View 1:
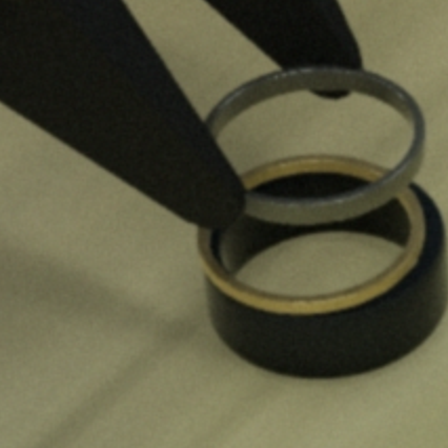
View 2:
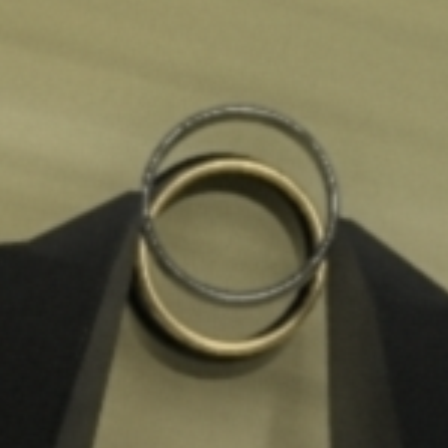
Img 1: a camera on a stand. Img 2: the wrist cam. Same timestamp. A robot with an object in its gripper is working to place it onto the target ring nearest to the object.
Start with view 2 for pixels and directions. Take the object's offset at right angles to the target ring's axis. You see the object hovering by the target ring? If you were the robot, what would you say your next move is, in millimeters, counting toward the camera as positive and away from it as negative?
+1.0 mm
